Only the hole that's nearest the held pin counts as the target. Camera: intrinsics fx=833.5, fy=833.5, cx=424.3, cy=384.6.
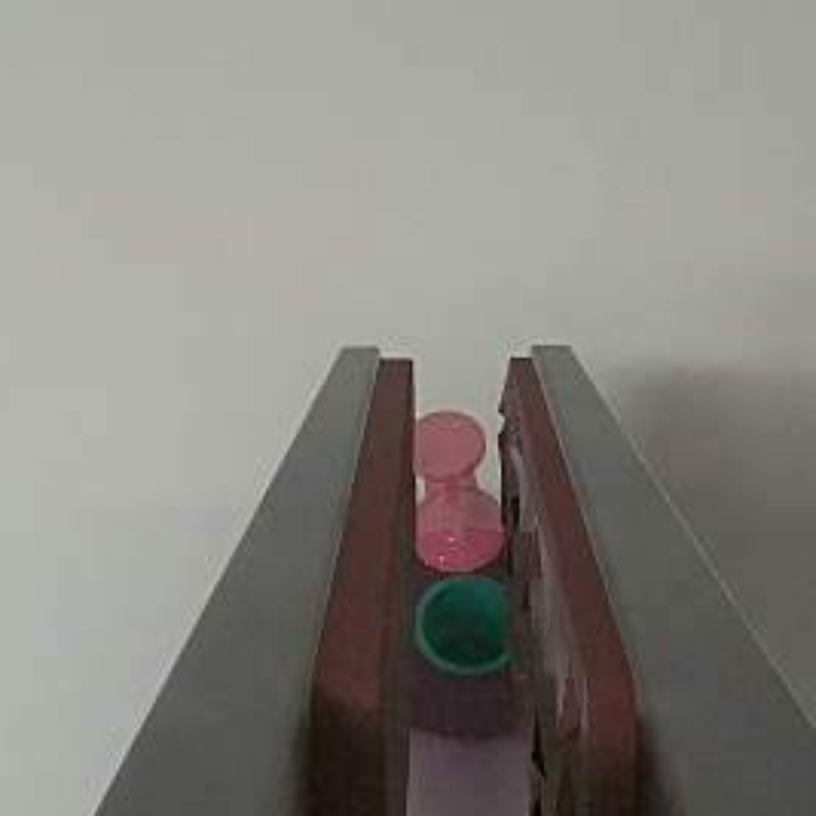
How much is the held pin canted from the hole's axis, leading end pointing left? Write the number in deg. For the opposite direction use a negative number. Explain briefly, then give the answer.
Leading end at (469, 593)
20 mm back along its center line: (447, 467)
If it were straight, that would be at (466, 462)
The difference has a component of 18.5 px left
At about 11.62 px/mm, that's 18.5 / 11.62 = 1.6 mm
Its rear end leans asin(1.6 / 20) = 5° that way, so its leading end points right
Answer: -5
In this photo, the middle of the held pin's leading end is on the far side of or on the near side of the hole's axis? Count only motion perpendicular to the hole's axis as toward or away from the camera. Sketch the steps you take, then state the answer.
Leading end at (469, 593), hole at (468, 622)
Gap along the axis ≈ 1.2 mm
Pushed straight in, it lands at (469, 600)
Its miss has a component of 21.7 px to the far side
Scale that way ≈ 8.58 px/mm
Offset = 21.7 / 8.58 = 2.5 mm
Answer: far side
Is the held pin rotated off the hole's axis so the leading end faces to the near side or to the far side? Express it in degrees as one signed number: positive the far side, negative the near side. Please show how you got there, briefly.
If it were straight, the held pin would be seen about 33° from end-on
It's seen about 32° from end-on
Its rear end leans 33 - 32 = 1° to the near side, so its leading end points to the far side
Answer: 1
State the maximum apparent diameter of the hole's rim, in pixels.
95 px
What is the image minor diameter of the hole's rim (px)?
83 px
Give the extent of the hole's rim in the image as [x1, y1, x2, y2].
[421, 581, 516, 665]
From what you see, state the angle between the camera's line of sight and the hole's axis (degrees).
31°
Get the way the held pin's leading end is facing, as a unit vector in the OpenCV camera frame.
[0.13, 0.72, 0.69]
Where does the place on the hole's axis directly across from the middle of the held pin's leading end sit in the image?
(468, 615)
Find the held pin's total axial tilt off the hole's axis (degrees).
5°
